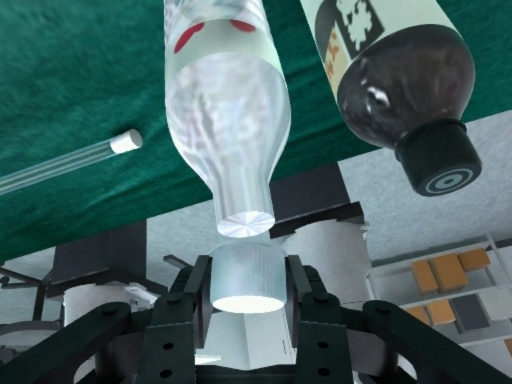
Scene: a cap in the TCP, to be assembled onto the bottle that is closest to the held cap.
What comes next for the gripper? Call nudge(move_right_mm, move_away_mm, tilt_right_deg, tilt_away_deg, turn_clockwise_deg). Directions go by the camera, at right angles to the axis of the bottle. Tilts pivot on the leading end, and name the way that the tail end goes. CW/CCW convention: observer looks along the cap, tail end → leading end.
nudge(0.9, -5.2, 9, 2, 0)
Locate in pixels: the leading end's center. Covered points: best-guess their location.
(248, 254)
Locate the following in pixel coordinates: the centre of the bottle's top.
(246, 225)
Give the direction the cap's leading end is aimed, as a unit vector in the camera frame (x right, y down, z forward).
[0.00, -0.85, 0.53]
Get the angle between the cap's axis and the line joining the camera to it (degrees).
68.4
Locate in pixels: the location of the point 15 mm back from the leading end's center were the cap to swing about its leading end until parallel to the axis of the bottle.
(253, 288)
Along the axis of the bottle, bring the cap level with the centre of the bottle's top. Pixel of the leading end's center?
(245, 230)
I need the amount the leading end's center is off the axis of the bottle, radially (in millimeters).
5
